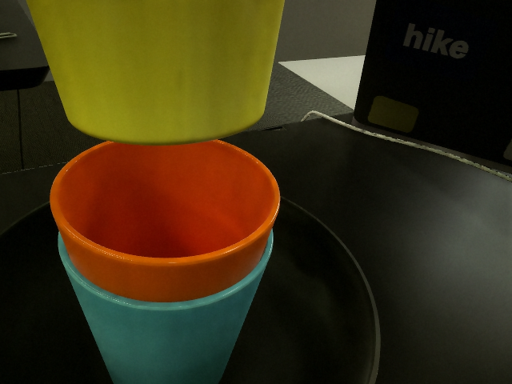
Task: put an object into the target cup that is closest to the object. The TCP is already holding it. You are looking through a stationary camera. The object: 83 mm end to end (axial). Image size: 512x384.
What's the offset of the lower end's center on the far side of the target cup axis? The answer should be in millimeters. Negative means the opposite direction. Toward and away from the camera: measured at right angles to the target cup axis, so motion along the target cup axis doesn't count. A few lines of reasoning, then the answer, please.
Lower end at [169, 112], target cup at [171, 184]
Gap along the axis ≈ 32.4 mm
Pushed straight in, it lands at [168, 201]
Its miss has a component of 17.2 px toward the camera
Scale that way ≈ 1.71 px/mm
Offset = 17.2 / 1.71 = 10.1 mm
=> -10.1

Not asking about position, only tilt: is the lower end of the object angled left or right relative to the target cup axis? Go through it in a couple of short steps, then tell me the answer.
Lower end at [169, 112]
20 mm back along its center line: [164, 40]
If it were straight, that would be at [170, 42]
The difference has a component of 5.7 px left
At about 3.84 px/mm, that's 5.7 / 3.84 = 1.5 mm
Its top leans asin(1.5 / 20) = 4° that way, so its lower end points right
=> Right

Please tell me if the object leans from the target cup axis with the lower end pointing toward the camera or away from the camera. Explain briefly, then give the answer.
If it were straight, the object would be seen about 64° from end-on
It's seen about 72° from end-on
Its top leans 72 - 64 = 8° away from the camera, so its lower end points toward the camera
=> Toward

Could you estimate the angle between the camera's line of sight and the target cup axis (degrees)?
55°

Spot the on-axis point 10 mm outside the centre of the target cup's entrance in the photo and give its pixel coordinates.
[171, 160]

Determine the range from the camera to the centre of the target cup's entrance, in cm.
15.6 cm
